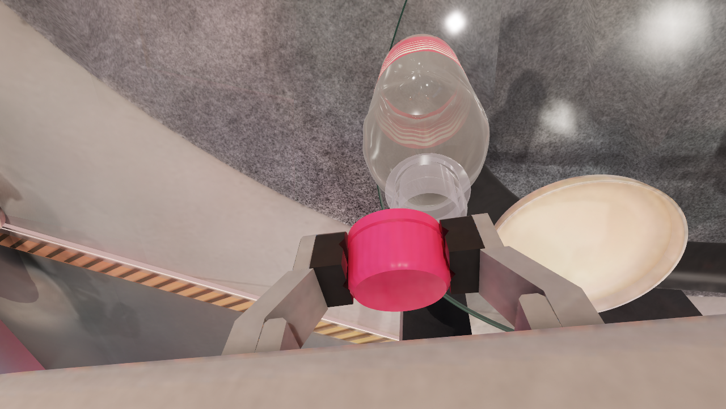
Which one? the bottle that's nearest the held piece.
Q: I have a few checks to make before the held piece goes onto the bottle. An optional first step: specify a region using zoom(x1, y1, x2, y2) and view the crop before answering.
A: zoom(290, 100, 520, 330)
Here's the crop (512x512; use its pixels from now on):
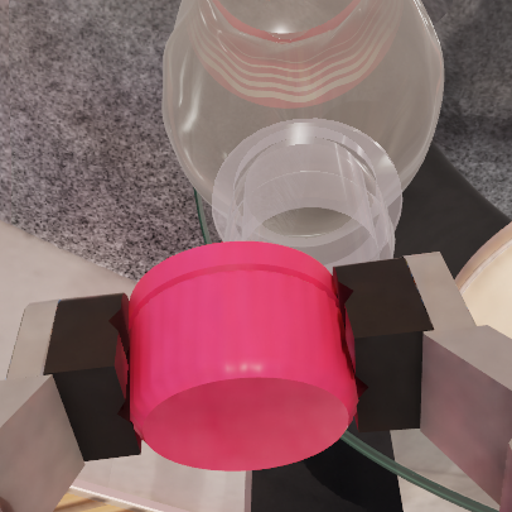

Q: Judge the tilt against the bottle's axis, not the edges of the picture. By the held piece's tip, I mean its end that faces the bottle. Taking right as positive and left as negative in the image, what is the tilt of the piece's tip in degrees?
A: -7°

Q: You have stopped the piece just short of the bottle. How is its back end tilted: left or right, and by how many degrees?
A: Right, 7°

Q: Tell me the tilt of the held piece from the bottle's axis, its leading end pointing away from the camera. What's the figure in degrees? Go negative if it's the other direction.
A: -15

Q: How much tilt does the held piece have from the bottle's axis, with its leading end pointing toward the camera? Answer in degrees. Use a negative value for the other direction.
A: +15

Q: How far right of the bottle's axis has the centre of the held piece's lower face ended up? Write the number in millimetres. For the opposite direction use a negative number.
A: -11.5

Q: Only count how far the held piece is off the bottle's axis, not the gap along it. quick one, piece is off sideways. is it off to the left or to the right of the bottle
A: to the left
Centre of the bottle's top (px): (309, 265)
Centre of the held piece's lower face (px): (232, 308)
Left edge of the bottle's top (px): (227, 264)
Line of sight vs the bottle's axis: 37°
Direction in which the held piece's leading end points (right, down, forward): [-0.02, -0.76, 0.65]
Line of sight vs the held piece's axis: 55°
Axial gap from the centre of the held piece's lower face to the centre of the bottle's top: 10.0 mm
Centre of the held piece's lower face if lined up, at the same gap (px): (311, 306)
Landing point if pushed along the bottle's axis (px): (235, 267)
